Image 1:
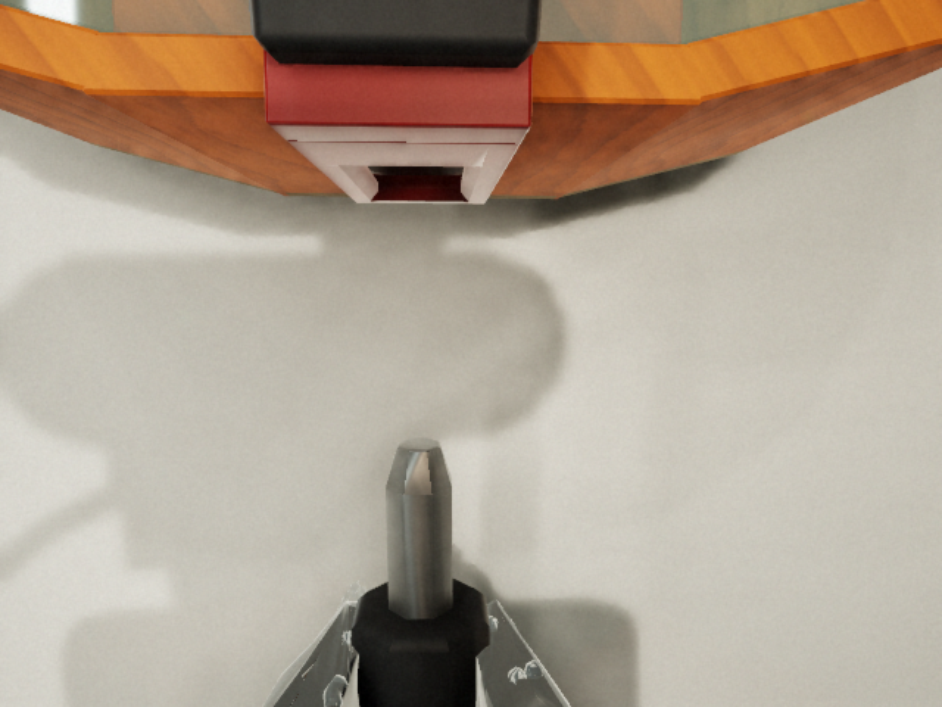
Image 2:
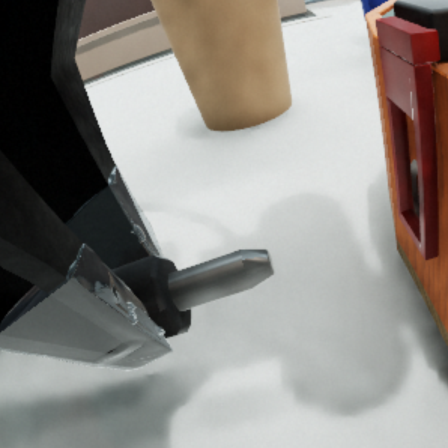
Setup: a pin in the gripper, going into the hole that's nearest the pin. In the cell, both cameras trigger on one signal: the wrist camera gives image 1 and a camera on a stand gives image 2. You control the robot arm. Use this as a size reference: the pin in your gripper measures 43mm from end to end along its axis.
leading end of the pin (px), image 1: (418, 443)
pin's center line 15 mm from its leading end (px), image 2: (202, 283)
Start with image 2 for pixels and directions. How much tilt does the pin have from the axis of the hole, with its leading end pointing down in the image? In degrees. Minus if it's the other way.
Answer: -3
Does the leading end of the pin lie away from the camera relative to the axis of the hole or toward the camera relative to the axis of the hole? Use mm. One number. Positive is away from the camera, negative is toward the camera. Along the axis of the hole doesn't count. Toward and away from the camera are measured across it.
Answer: 7.5
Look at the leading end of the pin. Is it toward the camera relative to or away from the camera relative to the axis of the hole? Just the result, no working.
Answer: away
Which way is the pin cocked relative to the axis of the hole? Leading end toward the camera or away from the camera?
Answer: toward
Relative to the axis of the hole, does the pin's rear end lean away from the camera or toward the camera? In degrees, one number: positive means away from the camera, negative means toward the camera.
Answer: 2
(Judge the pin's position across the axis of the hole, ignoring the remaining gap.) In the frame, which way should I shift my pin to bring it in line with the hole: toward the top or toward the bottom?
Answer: top
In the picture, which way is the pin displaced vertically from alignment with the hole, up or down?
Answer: Down
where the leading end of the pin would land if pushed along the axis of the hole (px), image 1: (415, 198)
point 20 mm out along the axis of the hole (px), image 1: (417, 384)
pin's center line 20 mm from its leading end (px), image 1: (421, 594)
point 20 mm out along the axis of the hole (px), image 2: (304, 199)
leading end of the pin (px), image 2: (271, 261)
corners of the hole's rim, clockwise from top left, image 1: (346, 166), (471, 167), (462, 199), (374, 198)
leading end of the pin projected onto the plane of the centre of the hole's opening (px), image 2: (410, 223)
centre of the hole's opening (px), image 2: (407, 172)
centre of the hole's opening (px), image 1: (414, 185)
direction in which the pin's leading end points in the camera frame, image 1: [0.00, -0.98, -0.18]
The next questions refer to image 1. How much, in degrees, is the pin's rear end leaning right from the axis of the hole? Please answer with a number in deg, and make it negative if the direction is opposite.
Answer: 0
